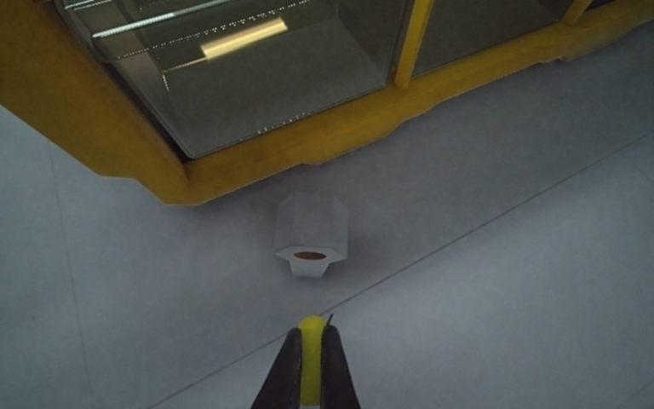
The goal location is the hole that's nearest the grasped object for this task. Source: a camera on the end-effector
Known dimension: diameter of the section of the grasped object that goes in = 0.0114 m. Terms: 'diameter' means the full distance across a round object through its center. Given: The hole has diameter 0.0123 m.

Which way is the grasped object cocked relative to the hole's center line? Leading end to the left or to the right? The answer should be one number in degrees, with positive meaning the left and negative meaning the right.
1
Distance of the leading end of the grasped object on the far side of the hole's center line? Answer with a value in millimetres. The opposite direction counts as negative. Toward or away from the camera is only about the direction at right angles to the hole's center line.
-2.9
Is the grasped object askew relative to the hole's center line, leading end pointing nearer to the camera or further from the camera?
Nearer
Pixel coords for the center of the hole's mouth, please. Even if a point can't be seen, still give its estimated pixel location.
(310, 256)
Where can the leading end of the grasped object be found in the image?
(314, 315)
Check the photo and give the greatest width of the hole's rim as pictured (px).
33
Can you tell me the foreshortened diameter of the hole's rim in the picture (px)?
8
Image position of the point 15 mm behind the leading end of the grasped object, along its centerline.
(311, 365)
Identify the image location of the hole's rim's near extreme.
(310, 251)
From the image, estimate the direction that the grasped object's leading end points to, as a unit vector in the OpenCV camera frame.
[0.04, -0.95, 0.30]
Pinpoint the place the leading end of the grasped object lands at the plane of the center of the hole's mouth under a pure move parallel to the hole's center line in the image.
(317, 254)
